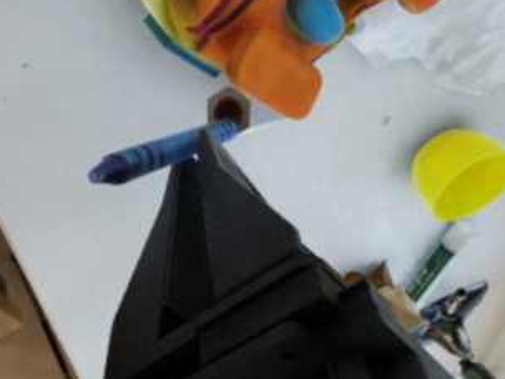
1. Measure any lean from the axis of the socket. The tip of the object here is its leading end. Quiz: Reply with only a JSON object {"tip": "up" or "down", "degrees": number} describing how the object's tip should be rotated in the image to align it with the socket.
{"tip": "down", "degrees": 2}
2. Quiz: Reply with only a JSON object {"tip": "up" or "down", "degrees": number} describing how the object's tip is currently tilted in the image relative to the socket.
{"tip": "up", "degrees": 2}
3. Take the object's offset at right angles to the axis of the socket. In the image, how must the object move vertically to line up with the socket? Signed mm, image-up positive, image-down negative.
+6.3 mm
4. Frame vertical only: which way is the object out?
Toward the bottom
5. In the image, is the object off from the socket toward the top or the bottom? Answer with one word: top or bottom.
bottom
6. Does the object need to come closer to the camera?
Yes.
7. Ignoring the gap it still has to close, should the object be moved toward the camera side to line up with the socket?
Yes
